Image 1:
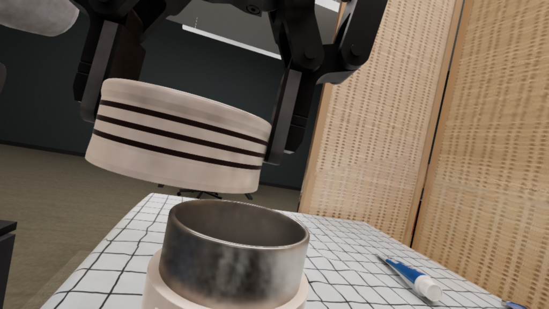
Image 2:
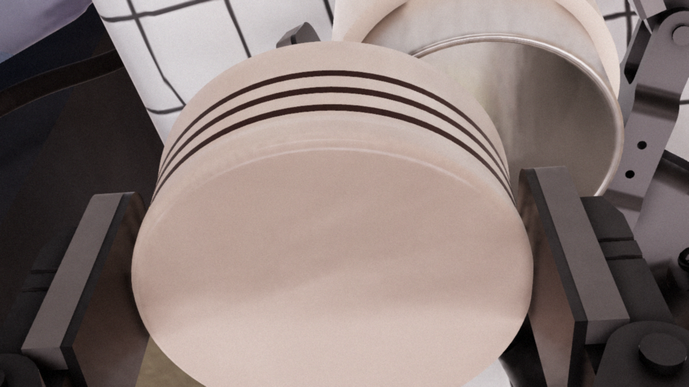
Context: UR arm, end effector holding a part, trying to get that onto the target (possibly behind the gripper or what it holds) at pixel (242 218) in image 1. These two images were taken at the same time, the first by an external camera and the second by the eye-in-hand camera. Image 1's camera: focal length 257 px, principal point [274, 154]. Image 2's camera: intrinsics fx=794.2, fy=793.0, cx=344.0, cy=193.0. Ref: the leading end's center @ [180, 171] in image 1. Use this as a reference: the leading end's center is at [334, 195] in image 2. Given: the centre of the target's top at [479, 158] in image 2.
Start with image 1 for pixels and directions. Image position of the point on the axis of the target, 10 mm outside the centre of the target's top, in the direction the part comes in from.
[247, 193]

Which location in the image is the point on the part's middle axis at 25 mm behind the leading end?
[195, 111]

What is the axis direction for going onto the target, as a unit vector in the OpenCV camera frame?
[-0.20, 0.98, 0.03]

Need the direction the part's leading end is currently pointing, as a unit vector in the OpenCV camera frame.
[-0.23, 0.97, 0.00]

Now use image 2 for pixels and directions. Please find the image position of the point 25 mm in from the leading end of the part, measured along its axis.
[333, 294]

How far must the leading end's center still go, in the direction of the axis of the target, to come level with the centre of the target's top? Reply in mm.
13.2 mm

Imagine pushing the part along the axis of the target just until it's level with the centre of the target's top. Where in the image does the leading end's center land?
[337, 151]

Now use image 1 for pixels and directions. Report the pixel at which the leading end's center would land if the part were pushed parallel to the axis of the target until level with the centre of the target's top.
[174, 203]

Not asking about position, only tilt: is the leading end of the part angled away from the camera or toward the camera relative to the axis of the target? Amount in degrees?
Toward, 1°

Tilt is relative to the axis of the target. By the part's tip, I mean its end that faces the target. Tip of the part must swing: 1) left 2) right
2

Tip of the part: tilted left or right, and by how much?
Left by 2°

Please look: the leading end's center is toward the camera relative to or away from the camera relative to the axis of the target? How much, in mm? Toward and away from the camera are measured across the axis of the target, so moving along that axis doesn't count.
Away, 6.4 mm

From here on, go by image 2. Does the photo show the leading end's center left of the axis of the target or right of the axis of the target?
Left
